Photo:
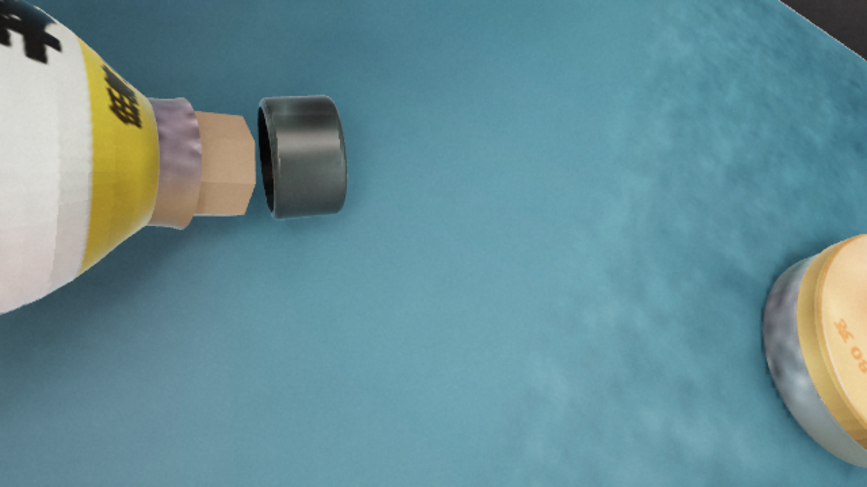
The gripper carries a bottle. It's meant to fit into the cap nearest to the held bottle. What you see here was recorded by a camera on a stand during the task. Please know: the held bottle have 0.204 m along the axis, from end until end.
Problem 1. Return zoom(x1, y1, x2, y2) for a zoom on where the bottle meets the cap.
zoom(0, 0, 340, 340)
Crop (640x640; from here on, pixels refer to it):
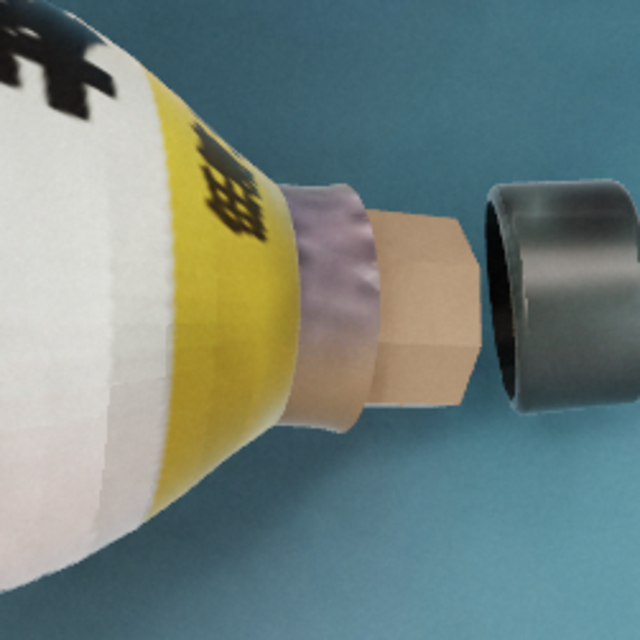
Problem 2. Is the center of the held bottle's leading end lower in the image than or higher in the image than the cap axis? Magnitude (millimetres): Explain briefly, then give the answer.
Leading end at (443, 315), cap at (500, 302)
Gap along the axis ≈ 7.3 mm
Pushed straight in, it lands at (503, 310)
Its miss has a component of 8.9 px down in the image
Scale that way ≈ 7.85 px/mm
Offset = 8.9 / 7.85 = 1.1 mm
Answer: Lower, 1.1 mm
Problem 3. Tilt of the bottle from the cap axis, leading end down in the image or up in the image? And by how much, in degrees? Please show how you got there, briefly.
Leading end at (443, 315)
30 mm back along its center line: (178, 300)
If it were straight, that would be at (177, 334)
The difference has a component of 33.4 px up in the image
At about 8.92 px/mm, that's 33.4 / 8.92 = 3.7 mm
Its back end leans asin(3.7 / 30) = 7° that way, so its leading end points down in the image
Answer: Down, 7°
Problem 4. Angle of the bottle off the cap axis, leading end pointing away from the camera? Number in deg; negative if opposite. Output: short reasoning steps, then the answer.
If it were straight, the bottle would be seen about 87° from end-on
It's seen about 69° from end-on
Its back end leans 87 - 69 = 18° toward the camera, so its leading end points away from the camera
Answer: 18
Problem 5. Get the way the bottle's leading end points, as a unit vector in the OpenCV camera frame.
[0.78, -0.02, 0.63]
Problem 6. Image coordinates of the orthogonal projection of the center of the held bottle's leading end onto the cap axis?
(441, 306)
